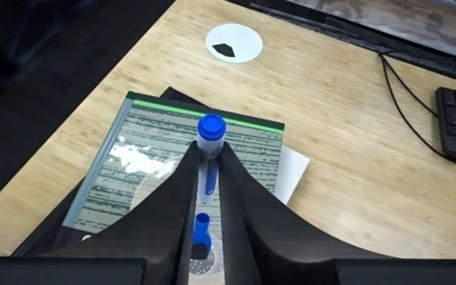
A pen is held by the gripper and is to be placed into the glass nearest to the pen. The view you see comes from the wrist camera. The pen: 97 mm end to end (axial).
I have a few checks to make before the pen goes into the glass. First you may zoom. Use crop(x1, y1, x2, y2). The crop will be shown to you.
crop(10, 5, 290, 285)
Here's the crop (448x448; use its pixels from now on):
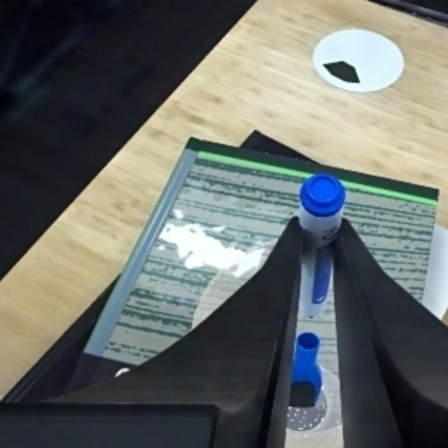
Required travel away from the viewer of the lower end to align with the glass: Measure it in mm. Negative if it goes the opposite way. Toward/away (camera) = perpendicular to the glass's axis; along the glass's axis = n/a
-4.4
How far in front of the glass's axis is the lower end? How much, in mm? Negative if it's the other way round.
-4.4
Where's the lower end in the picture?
(311, 315)
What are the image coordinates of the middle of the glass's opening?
(300, 328)
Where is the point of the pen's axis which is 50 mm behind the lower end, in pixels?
(315, 266)
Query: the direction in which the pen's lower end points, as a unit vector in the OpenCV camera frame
[-0.09, 0.44, 0.89]
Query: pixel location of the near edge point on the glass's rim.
(299, 434)
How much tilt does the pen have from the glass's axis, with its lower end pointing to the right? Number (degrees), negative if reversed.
-1
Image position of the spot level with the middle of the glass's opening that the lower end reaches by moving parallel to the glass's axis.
(311, 316)
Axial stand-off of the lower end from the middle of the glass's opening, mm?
1.2 mm
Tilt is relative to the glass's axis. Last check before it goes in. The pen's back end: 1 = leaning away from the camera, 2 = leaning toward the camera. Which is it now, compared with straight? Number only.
2
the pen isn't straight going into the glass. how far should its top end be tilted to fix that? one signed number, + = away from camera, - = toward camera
+6°
